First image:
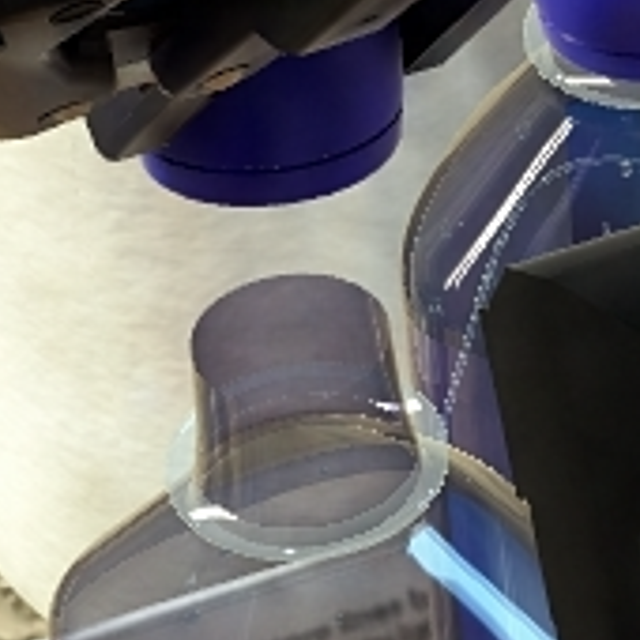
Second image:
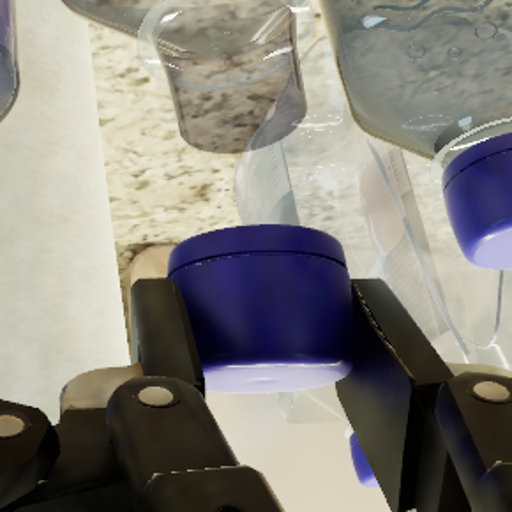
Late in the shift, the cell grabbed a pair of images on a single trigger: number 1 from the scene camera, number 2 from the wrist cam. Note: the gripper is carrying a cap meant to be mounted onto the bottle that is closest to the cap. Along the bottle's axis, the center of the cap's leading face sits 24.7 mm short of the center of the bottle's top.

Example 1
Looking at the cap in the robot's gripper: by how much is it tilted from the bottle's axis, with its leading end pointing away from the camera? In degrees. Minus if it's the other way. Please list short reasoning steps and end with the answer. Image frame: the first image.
Leading end at [271, 147]
10 mm back along its center line: [262, 66]
If it were straight, that would be at [261, 75]
The difference has a component of 10.5 px away from the camera
At about 5.53 px/mm, that's 10.5 / 5.53 = 1.9 mm
Its rear end leans asin(1.9 / 10) = 11° that way, so its leading end points towards the camera
So: -11

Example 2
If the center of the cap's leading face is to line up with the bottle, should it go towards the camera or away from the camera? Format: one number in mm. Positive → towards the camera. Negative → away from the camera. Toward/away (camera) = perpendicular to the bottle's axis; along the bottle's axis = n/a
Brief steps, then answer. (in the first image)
The first image: leading end at [271, 147], bottle at [290, 337]
The second image: leading end at [254, 250], bottle at [242, 119]
Let g be the gap along the axis, d the offset away from the first image's camera, and s the offset to the right in the first image
s ≈ 0.7 mm
In the first image it looks 20.9 mm out along the axis: 0.76 g + 0.65 d = 20.9
In the second image it looks -2.5 mm across the axis (right is positive): -0.6 d - 0.8 s = -2.5
Solving: g = 24.7 mm, d = 3.2 mm
So: +3.2

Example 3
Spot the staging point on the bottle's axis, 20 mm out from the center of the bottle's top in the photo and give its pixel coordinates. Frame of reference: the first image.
[272, 199]

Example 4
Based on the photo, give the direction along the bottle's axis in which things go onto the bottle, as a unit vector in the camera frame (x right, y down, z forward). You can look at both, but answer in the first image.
[0.06, 0.73, 0.68]

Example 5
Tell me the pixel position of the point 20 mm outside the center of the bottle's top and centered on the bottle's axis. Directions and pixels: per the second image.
[263, 217]

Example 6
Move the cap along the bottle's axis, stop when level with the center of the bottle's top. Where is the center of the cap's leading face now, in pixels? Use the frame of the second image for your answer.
[230, 128]

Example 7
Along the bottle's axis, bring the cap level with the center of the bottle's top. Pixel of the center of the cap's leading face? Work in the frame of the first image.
[293, 318]
